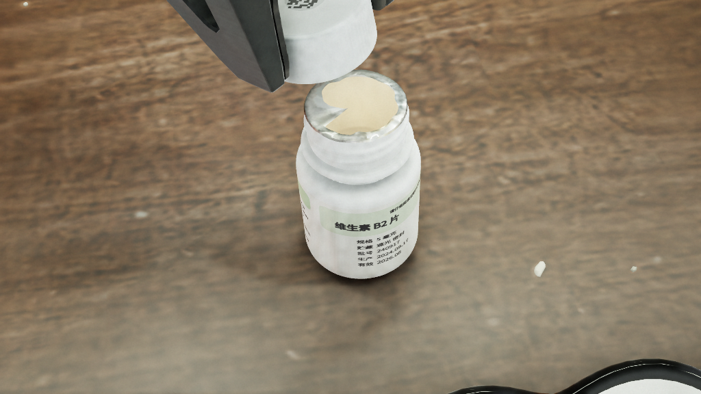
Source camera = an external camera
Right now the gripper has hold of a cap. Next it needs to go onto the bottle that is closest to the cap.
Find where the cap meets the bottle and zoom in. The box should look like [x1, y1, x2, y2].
[190, 0, 480, 290]
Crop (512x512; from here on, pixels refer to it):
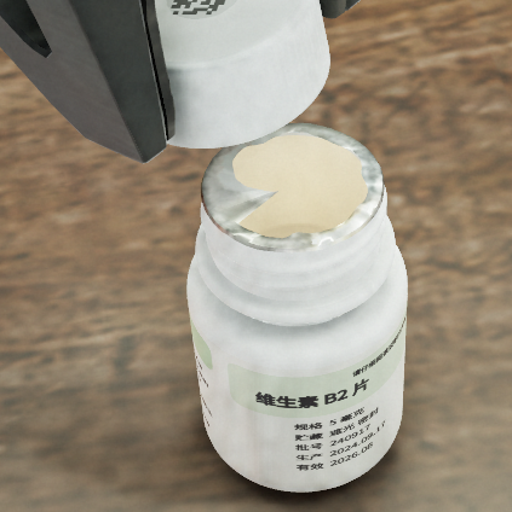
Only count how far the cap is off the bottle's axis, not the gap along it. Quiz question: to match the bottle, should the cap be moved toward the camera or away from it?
Toward it
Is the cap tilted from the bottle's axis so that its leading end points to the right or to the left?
right
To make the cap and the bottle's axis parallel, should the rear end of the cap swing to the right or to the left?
right
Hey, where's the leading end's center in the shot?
(223, 74)
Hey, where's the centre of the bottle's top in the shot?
(292, 182)
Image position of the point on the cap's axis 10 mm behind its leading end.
(206, 7)
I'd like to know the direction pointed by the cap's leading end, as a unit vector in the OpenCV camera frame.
[0.16, 0.62, 0.77]
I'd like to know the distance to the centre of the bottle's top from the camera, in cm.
17.6 cm
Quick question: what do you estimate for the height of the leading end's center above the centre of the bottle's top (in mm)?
12 mm
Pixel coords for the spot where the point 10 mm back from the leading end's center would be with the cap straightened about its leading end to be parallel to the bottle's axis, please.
(217, 6)
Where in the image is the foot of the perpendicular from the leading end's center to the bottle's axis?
(288, 108)
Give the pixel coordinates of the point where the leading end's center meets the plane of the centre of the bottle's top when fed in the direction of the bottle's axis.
(230, 149)
